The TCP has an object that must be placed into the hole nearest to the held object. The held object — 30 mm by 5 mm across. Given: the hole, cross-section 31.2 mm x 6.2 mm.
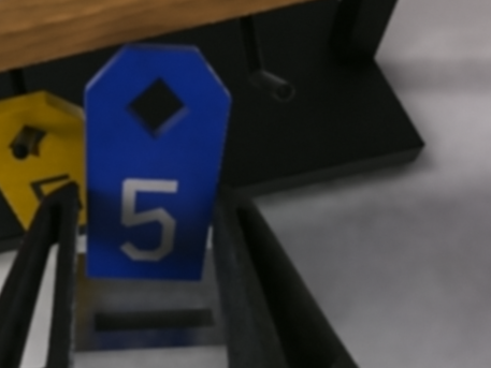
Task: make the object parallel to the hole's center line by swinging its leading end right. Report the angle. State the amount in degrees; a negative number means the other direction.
1
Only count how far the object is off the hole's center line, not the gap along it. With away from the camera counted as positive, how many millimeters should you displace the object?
-8.9 mm
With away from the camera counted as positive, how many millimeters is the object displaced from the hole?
8.9 mm
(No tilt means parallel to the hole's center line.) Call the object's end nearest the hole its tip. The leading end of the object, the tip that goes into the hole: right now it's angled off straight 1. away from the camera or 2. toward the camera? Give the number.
2
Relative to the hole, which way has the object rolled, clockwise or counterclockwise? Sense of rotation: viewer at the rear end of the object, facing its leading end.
clockwise
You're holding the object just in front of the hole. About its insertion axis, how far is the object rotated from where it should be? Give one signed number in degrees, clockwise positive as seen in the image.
+5°
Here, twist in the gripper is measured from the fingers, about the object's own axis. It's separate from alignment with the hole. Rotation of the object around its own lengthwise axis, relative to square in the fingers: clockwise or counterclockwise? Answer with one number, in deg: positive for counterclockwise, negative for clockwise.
-1
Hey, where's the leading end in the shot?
(143, 274)
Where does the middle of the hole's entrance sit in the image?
(154, 319)
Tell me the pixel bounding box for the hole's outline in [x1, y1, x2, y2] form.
[93, 308, 215, 332]
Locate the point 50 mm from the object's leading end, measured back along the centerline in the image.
(158, 86)
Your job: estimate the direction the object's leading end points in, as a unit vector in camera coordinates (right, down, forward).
[-0.04, 0.83, 0.56]
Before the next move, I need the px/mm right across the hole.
3.9
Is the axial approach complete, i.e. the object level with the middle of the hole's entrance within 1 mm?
no
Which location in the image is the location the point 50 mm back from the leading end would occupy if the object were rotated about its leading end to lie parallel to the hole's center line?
(153, 96)
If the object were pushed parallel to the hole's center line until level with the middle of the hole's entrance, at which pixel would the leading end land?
(142, 293)
